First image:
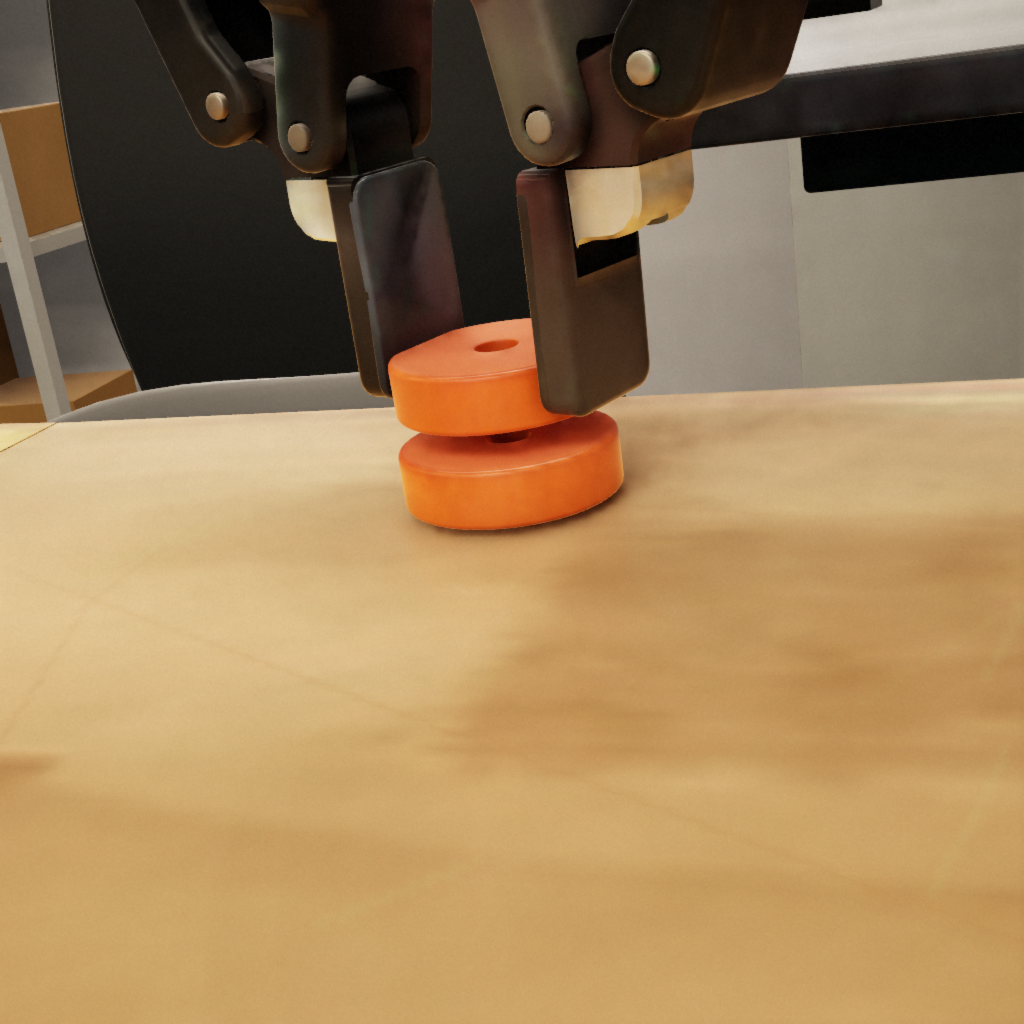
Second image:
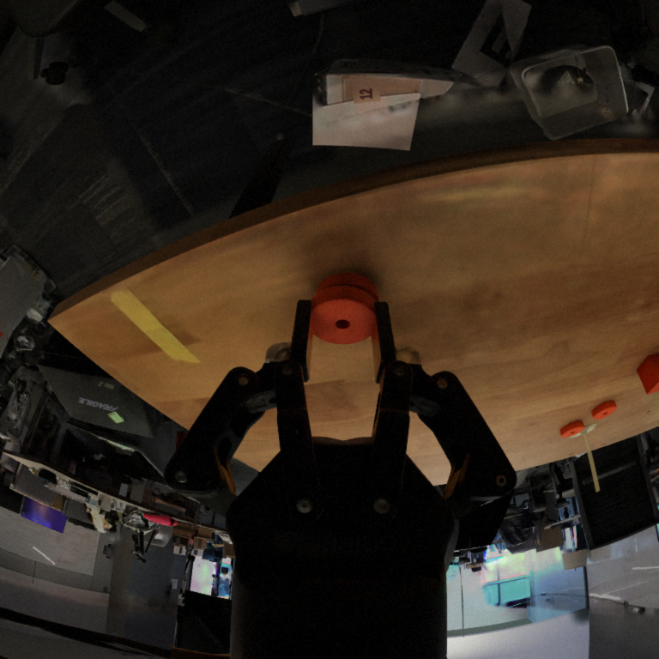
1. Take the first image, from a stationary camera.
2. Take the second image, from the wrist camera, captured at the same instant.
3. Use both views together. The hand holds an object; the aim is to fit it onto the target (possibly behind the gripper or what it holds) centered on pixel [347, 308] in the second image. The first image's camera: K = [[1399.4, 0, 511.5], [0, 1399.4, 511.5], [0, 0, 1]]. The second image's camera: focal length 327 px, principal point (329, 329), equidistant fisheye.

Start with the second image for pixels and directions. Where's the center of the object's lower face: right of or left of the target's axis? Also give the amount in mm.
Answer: Left, 2 mm
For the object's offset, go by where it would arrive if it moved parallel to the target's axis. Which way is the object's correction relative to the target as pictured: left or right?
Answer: Right
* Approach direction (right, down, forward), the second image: [0.03, -0.77, 0.64]
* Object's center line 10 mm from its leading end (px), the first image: (497, 346)
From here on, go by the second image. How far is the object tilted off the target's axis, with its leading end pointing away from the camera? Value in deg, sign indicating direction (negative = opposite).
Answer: -1.2
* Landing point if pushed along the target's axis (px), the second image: (342, 303)
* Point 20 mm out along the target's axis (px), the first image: (491, 318)
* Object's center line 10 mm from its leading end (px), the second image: (342, 323)
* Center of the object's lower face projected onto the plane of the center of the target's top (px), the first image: (509, 428)
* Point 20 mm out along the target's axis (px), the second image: (347, 336)
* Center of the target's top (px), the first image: (507, 435)
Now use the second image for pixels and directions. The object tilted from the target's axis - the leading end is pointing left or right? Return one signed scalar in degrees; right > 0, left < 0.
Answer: 0.0
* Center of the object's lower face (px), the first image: (505, 403)
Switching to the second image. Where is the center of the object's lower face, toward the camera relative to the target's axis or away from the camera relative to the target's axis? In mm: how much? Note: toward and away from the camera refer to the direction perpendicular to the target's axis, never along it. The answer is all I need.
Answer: Toward, 4 mm
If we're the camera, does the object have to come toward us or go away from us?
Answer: away from us
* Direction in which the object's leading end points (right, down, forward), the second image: [0.03, -0.78, 0.62]
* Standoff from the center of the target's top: 4 mm
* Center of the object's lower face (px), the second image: (342, 309)
